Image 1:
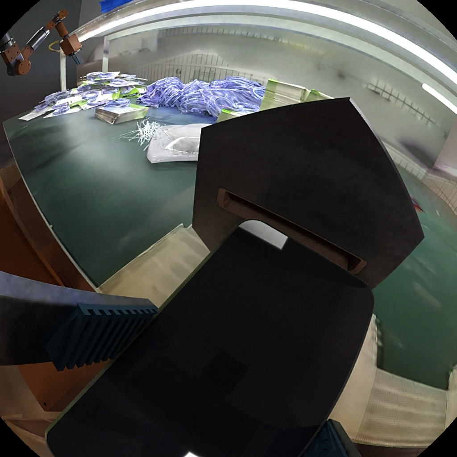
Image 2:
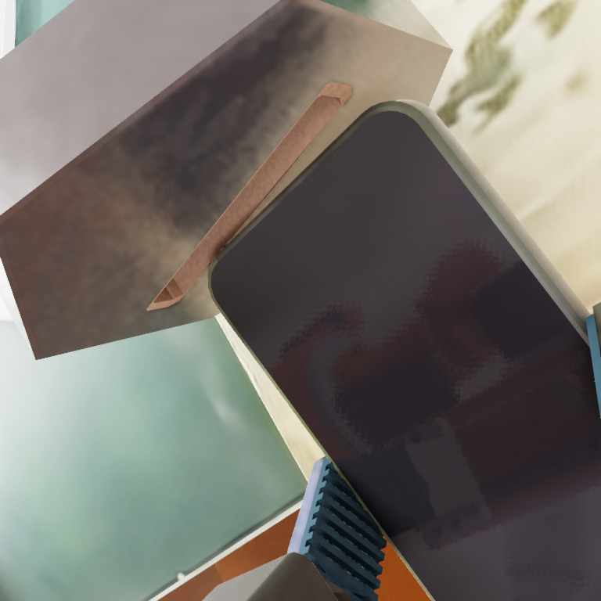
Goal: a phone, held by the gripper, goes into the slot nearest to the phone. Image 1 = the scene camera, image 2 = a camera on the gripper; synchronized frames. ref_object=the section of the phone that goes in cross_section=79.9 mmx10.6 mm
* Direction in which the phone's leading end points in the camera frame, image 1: [0.59, -0.63, 0.52]
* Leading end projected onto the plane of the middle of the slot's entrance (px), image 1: (315, 248)
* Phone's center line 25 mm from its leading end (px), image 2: (348, 266)

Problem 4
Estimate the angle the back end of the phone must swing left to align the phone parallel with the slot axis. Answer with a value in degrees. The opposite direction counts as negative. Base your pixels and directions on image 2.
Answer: +1

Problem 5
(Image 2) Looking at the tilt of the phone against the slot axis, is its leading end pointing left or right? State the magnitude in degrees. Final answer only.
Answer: 1 deg left
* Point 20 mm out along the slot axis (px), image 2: (280, 270)
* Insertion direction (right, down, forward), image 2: [-0.55, -0.79, 0.26]
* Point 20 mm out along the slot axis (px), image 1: (279, 257)
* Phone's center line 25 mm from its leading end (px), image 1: (291, 296)
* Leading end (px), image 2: (289, 188)
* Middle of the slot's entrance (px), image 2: (239, 211)

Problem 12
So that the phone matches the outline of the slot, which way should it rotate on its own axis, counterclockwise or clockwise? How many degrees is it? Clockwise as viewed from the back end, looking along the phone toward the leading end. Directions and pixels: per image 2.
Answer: 1 deg clockwise
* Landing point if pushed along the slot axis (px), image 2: (277, 171)
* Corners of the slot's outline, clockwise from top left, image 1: (225, 190), (362, 260), (350, 273), (222, 207)
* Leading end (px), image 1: (313, 255)
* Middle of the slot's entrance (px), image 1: (290, 232)

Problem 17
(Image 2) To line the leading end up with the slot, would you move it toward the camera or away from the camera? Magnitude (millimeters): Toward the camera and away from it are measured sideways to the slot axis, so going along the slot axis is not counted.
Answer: 6.4 mm away

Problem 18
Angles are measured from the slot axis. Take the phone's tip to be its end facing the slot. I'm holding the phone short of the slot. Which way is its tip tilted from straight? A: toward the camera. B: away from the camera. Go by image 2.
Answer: A

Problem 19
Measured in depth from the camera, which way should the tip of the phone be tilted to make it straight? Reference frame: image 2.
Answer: Away from the camera
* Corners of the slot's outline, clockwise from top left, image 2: (319, 94), (346, 99), (180, 298), (151, 303)

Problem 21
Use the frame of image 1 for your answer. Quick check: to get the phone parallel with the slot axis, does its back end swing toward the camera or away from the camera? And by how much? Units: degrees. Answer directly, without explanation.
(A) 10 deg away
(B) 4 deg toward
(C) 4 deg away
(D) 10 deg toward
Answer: D
